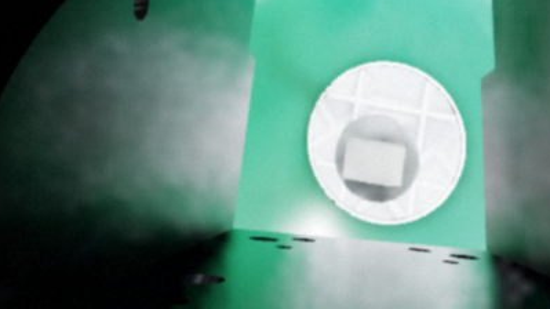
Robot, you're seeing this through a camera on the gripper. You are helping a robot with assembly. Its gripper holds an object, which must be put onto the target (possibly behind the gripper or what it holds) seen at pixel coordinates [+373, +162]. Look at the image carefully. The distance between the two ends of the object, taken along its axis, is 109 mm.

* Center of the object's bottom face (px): x=362, y=153
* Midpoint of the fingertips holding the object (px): x=372, y=123
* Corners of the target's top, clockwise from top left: x=346, y=136, x=407, y=147, x=401, y=190, x=340, y=178
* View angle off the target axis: 5.4°
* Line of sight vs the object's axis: 5.2°
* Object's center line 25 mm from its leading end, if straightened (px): x=358, y=164
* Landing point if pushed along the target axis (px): x=366, y=145
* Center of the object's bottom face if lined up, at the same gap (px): x=371, y=176
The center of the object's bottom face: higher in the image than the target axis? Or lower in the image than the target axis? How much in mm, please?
5 mm higher
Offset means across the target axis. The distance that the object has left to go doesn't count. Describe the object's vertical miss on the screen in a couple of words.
Too far up
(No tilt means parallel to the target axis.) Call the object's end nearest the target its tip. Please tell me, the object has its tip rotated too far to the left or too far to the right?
Too far to the left.
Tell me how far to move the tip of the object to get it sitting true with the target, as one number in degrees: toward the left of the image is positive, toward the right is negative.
-6.0°
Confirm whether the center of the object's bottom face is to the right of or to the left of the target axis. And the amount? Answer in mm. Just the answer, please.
2 mm left
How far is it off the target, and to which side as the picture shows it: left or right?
2 mm to the left
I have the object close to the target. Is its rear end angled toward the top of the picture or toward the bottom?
Top
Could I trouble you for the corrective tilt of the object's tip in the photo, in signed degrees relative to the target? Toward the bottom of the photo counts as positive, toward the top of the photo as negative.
-8.0°
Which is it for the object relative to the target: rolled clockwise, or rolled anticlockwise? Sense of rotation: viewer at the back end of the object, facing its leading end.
Anticlockwise
